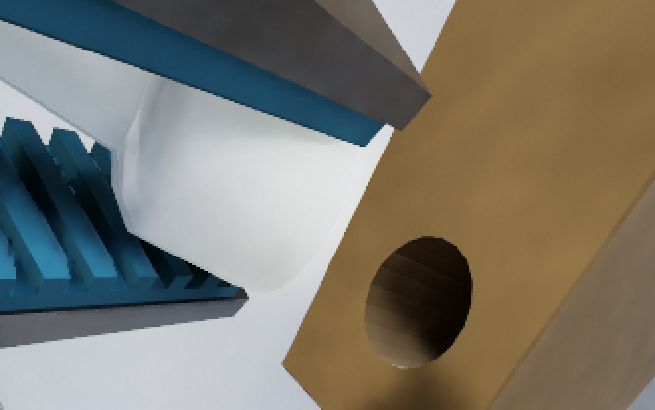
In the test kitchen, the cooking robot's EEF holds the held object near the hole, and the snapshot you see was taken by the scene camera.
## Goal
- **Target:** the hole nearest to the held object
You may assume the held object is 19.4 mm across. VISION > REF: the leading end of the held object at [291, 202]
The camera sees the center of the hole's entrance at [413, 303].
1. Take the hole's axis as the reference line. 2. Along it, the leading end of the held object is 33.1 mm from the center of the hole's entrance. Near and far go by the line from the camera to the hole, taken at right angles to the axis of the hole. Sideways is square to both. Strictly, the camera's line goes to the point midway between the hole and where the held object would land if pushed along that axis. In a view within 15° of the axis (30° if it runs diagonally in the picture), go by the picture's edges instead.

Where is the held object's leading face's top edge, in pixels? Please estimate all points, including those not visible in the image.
[336, 104]
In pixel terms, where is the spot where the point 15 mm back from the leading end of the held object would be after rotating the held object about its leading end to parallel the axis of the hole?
[146, 134]
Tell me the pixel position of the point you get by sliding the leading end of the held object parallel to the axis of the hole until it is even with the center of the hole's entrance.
[464, 283]
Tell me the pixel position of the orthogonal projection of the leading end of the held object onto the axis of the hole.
[239, 239]
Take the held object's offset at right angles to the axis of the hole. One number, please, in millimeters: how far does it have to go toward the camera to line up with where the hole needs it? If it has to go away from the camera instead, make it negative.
-7.5 mm
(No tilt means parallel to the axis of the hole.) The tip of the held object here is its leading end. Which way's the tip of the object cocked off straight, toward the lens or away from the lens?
Toward
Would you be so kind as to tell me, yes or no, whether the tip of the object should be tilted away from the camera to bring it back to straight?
Yes
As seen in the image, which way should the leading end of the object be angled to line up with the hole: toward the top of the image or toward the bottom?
top
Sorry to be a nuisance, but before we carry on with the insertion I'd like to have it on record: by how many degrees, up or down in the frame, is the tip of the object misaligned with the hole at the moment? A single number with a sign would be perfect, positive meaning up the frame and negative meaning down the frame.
-7.3°
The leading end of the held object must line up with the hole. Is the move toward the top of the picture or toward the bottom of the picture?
down
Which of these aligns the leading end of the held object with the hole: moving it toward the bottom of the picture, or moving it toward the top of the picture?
down
